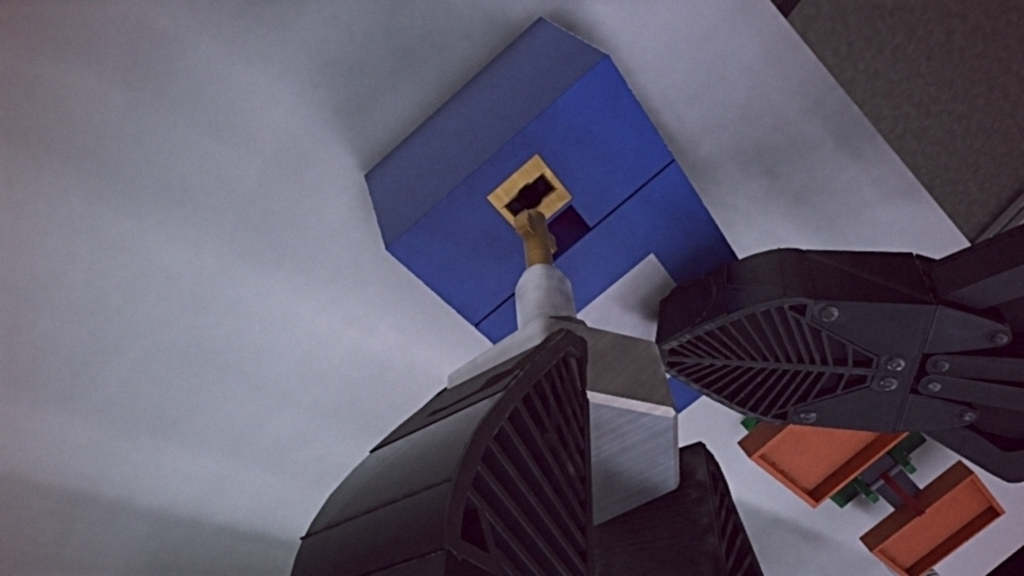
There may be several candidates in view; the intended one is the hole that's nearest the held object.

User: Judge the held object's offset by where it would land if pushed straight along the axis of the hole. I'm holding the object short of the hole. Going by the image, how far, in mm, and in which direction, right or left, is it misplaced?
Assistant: 5.4 mm, left

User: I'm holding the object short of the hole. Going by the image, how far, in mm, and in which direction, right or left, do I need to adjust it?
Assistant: 5.4 mm, right

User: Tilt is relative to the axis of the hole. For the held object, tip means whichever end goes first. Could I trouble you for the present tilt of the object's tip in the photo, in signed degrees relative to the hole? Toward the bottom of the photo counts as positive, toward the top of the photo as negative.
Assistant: -8°

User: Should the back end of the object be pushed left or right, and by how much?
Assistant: Right, 14°

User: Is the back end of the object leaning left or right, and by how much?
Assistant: Left, 14°

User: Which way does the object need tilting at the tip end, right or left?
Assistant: Left

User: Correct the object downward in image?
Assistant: Yes

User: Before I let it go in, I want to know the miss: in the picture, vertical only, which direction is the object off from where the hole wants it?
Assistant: Up
